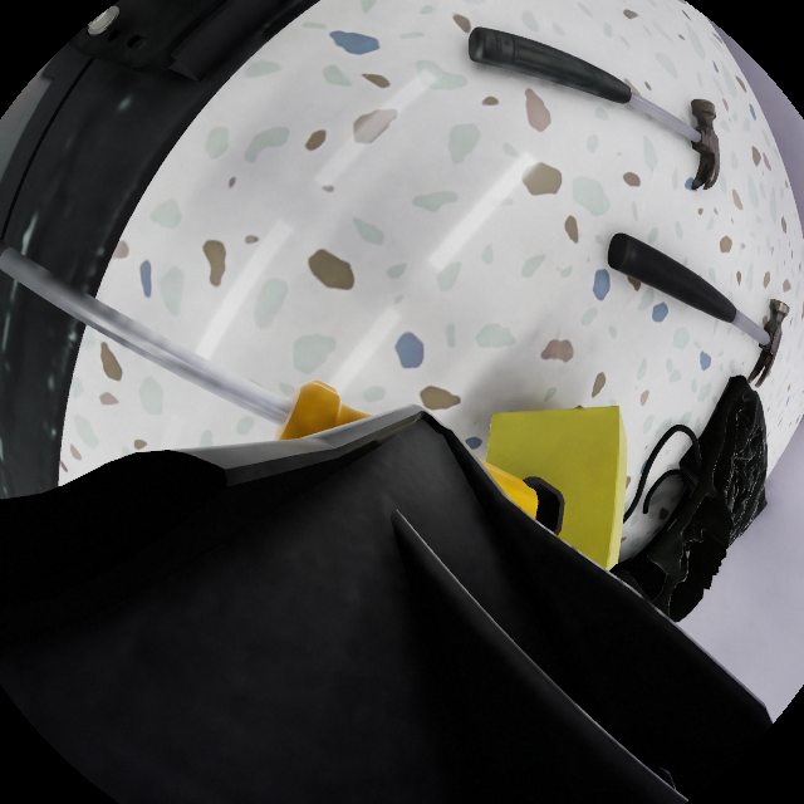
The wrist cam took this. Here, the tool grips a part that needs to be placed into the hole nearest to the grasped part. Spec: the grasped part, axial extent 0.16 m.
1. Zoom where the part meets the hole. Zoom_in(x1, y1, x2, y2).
zoom_in(450, 460, 610, 620)
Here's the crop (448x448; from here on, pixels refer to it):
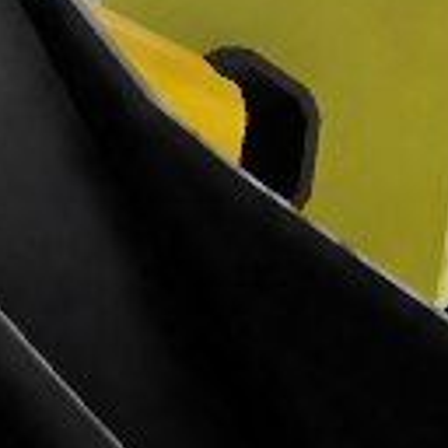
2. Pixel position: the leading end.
(184, 142)
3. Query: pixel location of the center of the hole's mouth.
(221, 149)
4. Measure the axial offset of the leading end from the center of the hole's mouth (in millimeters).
17.7 mm
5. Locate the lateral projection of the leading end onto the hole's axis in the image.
(168, 135)
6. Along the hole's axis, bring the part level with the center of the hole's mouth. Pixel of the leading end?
(235, 156)
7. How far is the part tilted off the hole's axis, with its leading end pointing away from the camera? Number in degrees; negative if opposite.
-18
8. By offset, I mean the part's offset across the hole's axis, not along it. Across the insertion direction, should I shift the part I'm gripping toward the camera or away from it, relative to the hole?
I should shift it away from the camera.
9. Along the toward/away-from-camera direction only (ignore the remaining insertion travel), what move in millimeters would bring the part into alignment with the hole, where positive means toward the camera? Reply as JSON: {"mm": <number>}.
{"mm": -2.0}
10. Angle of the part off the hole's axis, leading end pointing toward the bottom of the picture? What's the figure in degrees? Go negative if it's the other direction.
4
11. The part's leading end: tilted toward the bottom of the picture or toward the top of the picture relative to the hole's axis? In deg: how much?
down, 4 deg
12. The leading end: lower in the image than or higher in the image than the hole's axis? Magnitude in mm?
lower, 0.3 mm
